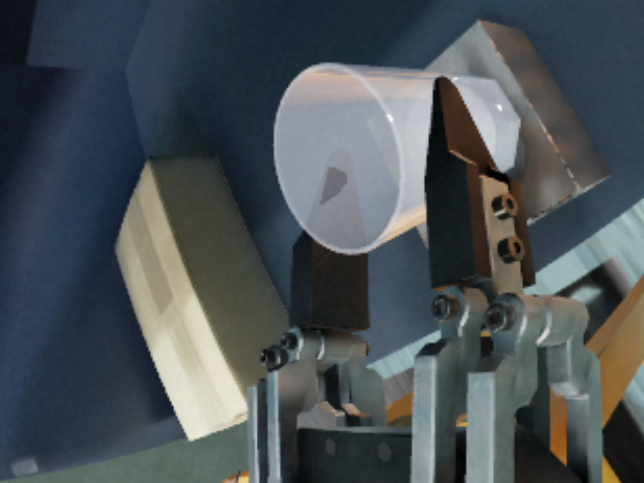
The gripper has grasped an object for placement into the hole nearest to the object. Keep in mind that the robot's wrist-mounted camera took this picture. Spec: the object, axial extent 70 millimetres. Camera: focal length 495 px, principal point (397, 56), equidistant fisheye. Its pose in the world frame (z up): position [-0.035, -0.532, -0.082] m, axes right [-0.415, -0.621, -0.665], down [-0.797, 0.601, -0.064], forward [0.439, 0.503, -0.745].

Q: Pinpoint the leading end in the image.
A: (472, 129)
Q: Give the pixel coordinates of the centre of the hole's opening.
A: (471, 156)
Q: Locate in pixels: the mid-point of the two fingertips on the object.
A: (386, 114)
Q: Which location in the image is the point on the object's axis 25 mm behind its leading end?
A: (432, 138)
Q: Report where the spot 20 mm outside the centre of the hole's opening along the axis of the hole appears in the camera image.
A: (439, 162)
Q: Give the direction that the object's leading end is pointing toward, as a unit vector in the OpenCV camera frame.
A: [0.65, -0.01, 0.76]
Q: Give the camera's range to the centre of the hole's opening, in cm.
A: 18.9 cm
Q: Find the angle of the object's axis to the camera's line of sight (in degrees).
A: 33°
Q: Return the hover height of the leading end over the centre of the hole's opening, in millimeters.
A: 4 mm
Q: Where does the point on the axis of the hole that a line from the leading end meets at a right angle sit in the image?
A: (466, 157)
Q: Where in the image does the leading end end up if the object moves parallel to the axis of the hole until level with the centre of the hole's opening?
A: (477, 128)
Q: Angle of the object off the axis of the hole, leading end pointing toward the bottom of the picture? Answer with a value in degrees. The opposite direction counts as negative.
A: -4
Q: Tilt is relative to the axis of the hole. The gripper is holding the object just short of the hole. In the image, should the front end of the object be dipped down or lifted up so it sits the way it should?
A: down
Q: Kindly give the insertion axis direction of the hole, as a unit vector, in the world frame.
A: [0.00, 0.00, -1.00]
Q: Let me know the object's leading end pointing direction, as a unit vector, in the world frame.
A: [0.07, -0.03, -1.00]
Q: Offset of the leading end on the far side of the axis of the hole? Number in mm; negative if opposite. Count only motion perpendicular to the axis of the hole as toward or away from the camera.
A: -4
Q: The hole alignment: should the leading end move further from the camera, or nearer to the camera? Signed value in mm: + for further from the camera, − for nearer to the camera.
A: 4
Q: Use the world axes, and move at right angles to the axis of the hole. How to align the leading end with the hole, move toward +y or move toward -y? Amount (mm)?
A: +y, 8 mm
